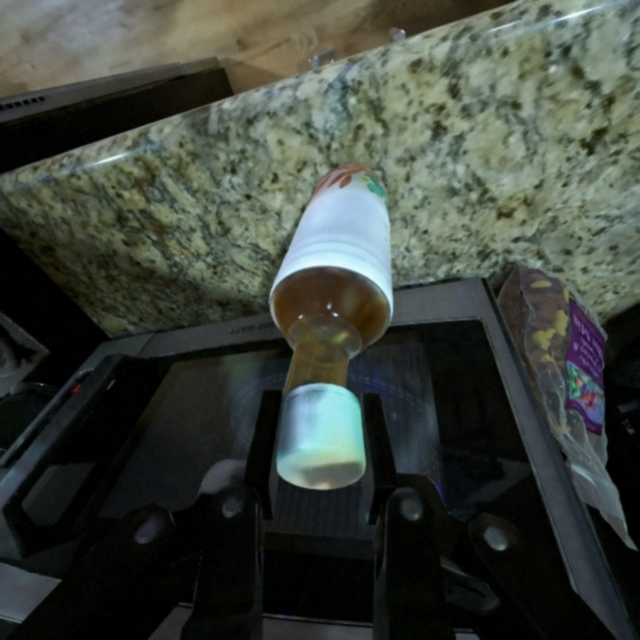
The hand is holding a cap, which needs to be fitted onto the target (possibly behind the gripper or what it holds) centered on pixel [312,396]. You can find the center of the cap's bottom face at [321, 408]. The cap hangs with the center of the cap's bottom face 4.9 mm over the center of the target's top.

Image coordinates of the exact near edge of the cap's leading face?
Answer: [325, 382]

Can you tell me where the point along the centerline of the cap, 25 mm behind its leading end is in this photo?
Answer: [320, 473]

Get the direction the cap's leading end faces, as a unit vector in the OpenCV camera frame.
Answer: [0.02, -0.64, 0.77]

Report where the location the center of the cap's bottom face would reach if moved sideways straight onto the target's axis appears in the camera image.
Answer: [310, 407]

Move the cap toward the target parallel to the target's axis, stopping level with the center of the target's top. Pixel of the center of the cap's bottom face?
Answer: [323, 397]

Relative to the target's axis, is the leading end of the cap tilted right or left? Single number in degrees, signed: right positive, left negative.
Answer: -6

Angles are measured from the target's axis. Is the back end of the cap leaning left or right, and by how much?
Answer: Right, 6°

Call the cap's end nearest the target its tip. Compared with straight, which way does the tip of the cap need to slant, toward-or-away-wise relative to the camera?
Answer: Toward the camera

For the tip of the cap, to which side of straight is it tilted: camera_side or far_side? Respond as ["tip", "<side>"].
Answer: ["tip", "far_side"]

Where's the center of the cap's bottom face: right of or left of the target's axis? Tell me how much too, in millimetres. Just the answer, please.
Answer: Right, 4.1 mm
